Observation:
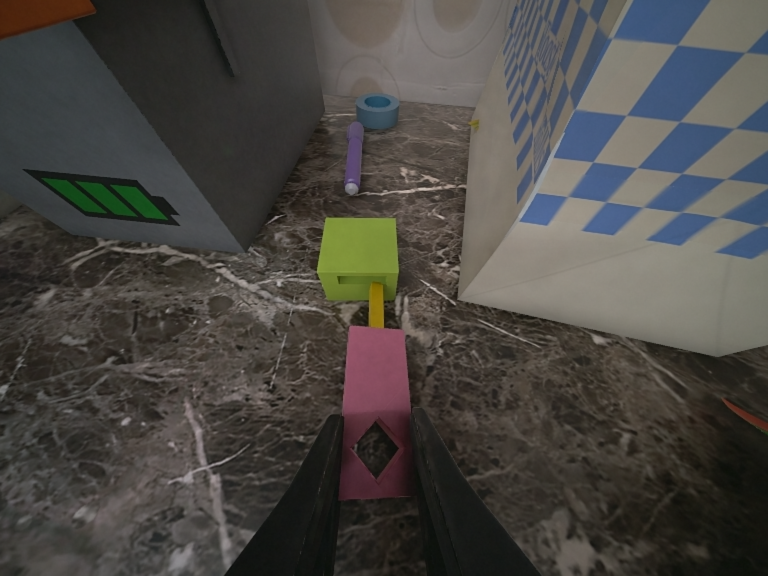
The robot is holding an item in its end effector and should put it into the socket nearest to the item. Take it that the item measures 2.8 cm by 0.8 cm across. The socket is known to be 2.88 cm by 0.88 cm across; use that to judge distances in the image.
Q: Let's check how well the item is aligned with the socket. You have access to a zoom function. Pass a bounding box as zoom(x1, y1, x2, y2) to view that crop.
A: zoom(200, 160, 520, 480)
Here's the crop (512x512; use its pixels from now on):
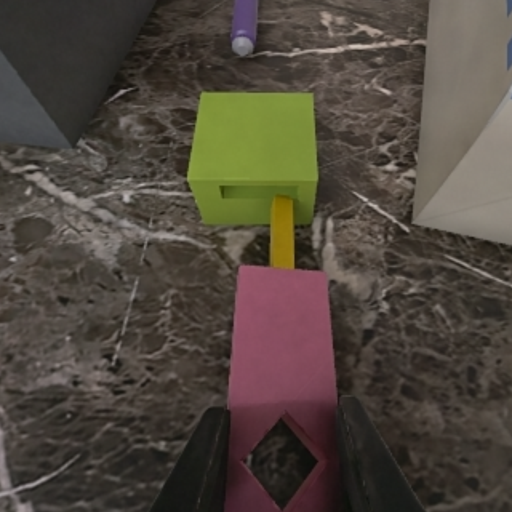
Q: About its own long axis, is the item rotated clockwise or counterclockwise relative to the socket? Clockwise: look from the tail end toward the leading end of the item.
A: Clockwise
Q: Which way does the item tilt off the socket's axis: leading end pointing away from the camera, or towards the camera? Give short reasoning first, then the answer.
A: If it were straight, the item would be seen about 57° from end-on
It's seen about 52° from end-on
Its tail end leans 57 - 52 = 5° towards the camera, so its leading end points away from the camera
Answer: Away
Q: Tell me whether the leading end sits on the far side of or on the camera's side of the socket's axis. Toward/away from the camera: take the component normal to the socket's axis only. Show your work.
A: Leading end at [281, 198], socket at [259, 192]
Gap along the axis ≈ 0.8 mm
Pushed straight in, it lands at [281, 196]
Its miss has a component of 3.4 px away from the camera
Scale that way ≈ 1.46 px/mm
Offset = 3.4 / 1.46 = 2.3 mm
Answer: Far side
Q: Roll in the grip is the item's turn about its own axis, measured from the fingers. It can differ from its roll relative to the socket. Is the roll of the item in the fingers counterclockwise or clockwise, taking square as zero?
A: Clockwise
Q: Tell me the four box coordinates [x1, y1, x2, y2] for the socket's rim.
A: [218, 185, 299, 198]
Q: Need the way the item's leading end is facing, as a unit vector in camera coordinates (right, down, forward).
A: [-0.02, -0.80, 0.61]
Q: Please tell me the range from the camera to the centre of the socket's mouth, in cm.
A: 13.6 cm
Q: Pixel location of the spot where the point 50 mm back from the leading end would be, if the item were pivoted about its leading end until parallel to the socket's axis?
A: [281, 337]
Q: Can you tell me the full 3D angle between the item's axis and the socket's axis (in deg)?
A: 6 deg
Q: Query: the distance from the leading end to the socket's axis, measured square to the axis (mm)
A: 8.5 mm
